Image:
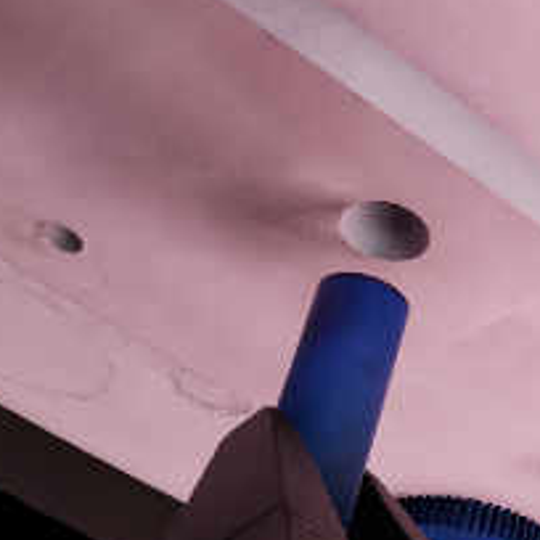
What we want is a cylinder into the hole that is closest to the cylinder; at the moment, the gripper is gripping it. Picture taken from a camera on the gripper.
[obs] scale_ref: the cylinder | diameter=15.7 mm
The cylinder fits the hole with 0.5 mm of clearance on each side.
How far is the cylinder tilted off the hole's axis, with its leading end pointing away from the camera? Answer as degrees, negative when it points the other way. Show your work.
If it were straight, the cylinder would be seen about 56° from end-on
It's seen about 60° from end-on
Its rear end leans 60 - 56 = 4° farther from the camera, so its leading end points closer to the camera
Answer: -4
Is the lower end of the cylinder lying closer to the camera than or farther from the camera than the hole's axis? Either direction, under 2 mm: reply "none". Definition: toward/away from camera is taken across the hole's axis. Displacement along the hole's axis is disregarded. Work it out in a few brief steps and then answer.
Leading end at (364,297), hole at (384,232)
Gap along the axis ≈ 21.8 mm
Pushed straight in, it lands at (390,198)
Its miss has a component of 33.9 px closer to the camera
Scale that way ≈ 3.5 px/mm
Offset = 33.9 / 3.5 = 9.7 mm
Answer: Closer
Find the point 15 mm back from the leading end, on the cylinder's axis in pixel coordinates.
(339,376)
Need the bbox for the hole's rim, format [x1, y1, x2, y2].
[340, 201, 429, 261]
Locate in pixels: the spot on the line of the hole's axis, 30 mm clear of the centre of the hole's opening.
(347,369)
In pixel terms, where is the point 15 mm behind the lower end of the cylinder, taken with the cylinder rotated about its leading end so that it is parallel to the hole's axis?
(343,374)
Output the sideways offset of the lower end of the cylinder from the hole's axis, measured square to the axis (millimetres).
9.7
